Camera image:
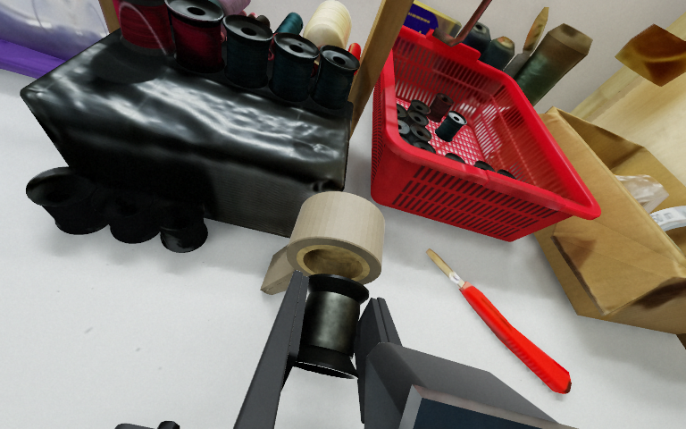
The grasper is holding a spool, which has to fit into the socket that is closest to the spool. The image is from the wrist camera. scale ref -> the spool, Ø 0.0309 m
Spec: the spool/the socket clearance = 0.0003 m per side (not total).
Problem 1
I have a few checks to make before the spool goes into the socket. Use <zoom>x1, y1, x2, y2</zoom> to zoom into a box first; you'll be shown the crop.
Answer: <zoom>240, 210, 430, 400</zoom>
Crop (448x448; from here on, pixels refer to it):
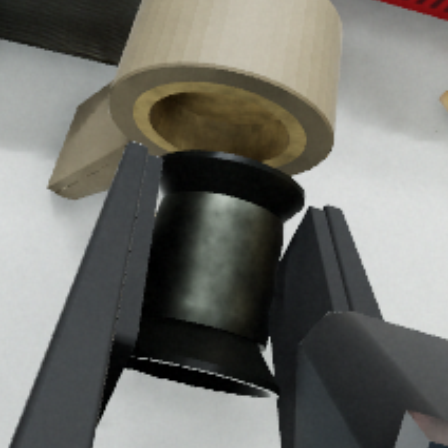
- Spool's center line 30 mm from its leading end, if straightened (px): [196, 350]

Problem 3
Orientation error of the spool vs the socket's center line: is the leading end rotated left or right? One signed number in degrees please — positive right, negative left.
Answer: 1.0
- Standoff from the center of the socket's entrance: 14.1 mm

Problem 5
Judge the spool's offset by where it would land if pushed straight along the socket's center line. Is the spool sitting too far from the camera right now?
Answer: No

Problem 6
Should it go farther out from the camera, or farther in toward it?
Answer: Farther out from the camera, 5.4 mm.
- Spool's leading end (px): [228, 184]
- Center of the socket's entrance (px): [218, 130]
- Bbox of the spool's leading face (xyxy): [153, 149, 305, 213]
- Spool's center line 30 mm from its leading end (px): [193, 350]
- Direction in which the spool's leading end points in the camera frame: [0.19, -0.79, 0.59]

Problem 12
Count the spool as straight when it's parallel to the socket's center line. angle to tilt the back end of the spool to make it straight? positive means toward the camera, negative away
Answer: +2.6°

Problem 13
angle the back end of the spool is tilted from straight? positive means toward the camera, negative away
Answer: -2.6°
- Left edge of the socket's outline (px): [148, 116]
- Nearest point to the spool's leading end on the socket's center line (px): [205, 190]
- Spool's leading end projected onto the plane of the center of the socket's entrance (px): [240, 123]
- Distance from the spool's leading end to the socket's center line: 6.9 mm
